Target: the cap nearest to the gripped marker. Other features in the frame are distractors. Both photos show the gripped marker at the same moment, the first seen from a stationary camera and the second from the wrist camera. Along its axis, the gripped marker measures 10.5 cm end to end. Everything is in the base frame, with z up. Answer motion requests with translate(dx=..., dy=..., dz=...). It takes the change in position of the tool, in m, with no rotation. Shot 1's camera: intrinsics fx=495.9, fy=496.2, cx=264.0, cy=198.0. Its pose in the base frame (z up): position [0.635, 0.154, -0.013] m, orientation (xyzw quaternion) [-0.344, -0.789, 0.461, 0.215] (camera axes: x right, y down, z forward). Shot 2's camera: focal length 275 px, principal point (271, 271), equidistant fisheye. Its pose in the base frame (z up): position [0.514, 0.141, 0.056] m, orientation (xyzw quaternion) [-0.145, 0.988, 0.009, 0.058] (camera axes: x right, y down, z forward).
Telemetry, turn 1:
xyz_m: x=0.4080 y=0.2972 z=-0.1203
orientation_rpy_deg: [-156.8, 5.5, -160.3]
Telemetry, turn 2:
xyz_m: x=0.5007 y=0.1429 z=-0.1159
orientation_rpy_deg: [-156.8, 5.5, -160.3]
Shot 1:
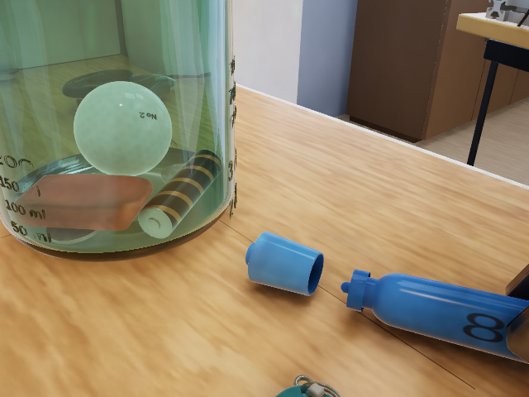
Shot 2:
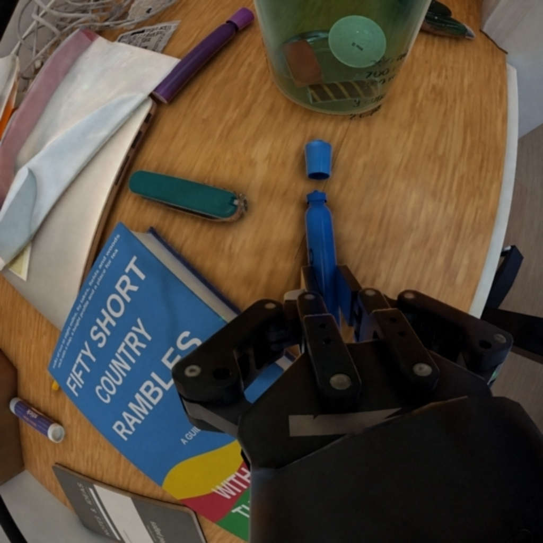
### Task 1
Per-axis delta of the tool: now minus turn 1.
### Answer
x=0.0927 y=-0.1543 z=0.0044
